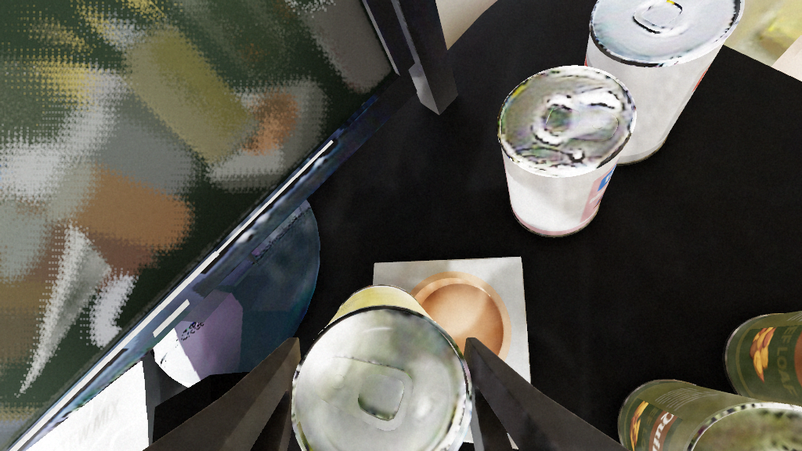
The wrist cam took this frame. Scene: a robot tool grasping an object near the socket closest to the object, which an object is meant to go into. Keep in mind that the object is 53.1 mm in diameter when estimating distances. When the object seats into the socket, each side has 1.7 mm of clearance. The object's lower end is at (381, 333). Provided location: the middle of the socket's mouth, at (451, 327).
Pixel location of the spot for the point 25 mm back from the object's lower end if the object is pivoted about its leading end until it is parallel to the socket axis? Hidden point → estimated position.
(360, 331)

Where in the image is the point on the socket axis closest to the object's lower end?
(443, 325)

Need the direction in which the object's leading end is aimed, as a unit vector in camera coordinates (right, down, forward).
[-0.06, 0.10, 0.99]

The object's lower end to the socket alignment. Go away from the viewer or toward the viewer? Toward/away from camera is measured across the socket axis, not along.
toward

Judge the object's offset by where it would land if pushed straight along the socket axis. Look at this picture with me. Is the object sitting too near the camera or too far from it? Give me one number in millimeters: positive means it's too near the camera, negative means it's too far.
-33.7 mm

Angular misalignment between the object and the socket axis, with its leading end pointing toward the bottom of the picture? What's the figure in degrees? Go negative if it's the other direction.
-10

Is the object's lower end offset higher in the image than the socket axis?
no

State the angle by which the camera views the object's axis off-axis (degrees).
12

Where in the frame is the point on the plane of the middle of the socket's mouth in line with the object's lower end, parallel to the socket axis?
(394, 334)

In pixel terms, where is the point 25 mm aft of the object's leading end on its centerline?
(381, 344)

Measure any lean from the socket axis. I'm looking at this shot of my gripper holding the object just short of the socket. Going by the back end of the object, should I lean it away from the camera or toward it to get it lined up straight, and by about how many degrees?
Away from the camera, 26°

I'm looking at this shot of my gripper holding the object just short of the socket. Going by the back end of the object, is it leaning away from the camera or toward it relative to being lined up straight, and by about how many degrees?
Toward the camera, 26°

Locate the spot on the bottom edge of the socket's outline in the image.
(445, 381)
